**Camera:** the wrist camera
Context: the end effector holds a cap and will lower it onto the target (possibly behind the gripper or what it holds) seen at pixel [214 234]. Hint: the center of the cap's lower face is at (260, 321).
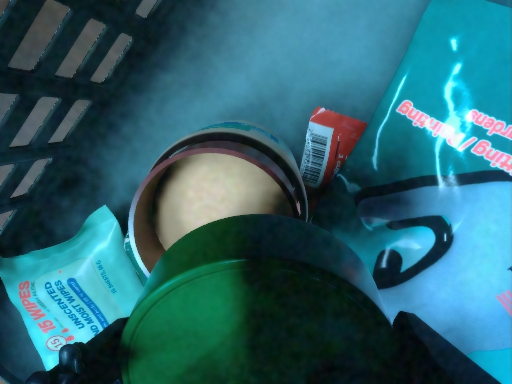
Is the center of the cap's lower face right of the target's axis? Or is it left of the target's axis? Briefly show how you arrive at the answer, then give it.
Leading end at (260, 321), target at (214, 234)
Gap along the axis ≈ 24.0 mm
Pushed straight on, it lands at (263, 279)
Its miss has a component of 58.3 px right
Scale that way ≈ 2.92 px/mm
Offset = 58.3 / 2.92 = 20.0 mm
Answer: right
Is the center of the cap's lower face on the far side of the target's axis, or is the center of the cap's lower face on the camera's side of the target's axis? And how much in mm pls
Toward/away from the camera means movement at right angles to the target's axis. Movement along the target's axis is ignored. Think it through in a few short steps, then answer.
Leading end at (260, 321), target at (214, 234)
Gap along the axis ≈ 24.0 mm
Pushed straight on, it lands at (263, 279)
Its miss has a component of 32.8 px away from the camera
Scale that way ≈ 2.67 px/mm
Offset = 32.8 / 2.67 = 12.3 mm
Answer: far side, 12.3 mm
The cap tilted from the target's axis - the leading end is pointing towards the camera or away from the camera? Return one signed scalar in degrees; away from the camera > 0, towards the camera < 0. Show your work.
Leading end at (260, 321)
20 mm back along its center line: (258, 380)
If it were straight, that would be at (256, 373)
The difference has a component of 7.0 px away from the camera
At about 3.59 px/mm, that's 7.0 / 3.59 = 1.9 mm
Its rear end leans asin(1.9 / 20) = 5° that way, so its leading end points towards the camera
Answer: -5
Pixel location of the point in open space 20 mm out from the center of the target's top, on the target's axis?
(202, 260)
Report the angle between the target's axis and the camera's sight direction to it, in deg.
24°
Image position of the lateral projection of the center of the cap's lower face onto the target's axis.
(199, 267)
